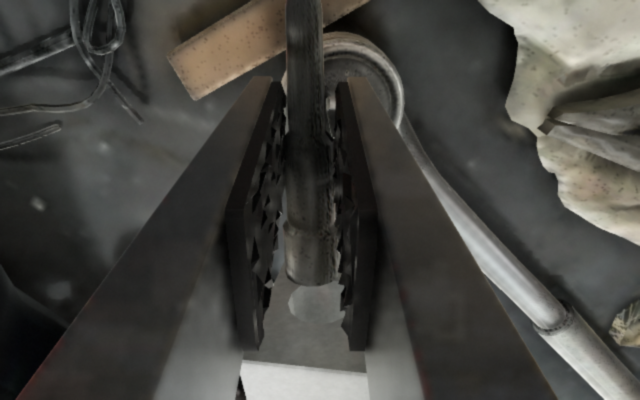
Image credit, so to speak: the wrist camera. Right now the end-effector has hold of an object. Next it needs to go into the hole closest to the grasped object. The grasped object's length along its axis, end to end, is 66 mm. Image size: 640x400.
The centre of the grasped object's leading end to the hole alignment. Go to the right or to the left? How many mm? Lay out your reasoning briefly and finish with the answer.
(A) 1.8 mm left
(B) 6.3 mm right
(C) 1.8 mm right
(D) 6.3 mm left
Leading end at (312, 270), hole at (322, 300)
Gap along the axis ≈ 14.2 mm
Pushed straight in, it lands at (317, 313)
Its miss has a component of 6.5 px to the left
Scale that way ≈ 3.66 px/mm
Offset = 6.5 / 3.66 = 1.8 mm
Final answer: C

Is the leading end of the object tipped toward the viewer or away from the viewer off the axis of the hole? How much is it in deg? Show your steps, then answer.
If it were straight, the object would be seen about 53° from end-on
It's seen about 53° from end-on
Its tail end leans 53 - 53 = 0°
Final answer: 0°

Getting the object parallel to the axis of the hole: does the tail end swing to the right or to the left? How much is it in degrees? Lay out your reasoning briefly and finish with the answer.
Leading end at (312, 270)
50 mm back along its center line: (305, 64)
If it were straight, that would be at (287, 65)
The difference has a component of 18.4 px to the right
At about 5.11 px/mm, that's 18.4 / 5.11 = 3.6 mm
Its tail end leans asin(3.6 / 50) = 4° that way, so its leading end points to the left
Final answer: Left, 4°

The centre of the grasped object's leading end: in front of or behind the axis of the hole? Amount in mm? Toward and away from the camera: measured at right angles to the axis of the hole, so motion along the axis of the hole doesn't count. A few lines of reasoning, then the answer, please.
Leading end at (312, 270), hole at (322, 300)
Gap along the axis ≈ 14.2 mm
Pushed straight in, it lands at (317, 313)
Its miss has a component of 12.6 px toward the viewer
Scale that way ≈ 2.51 px/mm
Offset = 12.6 / 2.51 = 5.0 mm
Final answer: In front, 5.0 mm

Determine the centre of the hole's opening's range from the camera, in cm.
11.7 cm

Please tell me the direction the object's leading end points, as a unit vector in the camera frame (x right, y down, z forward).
[0.02, 0.89, 0.46]
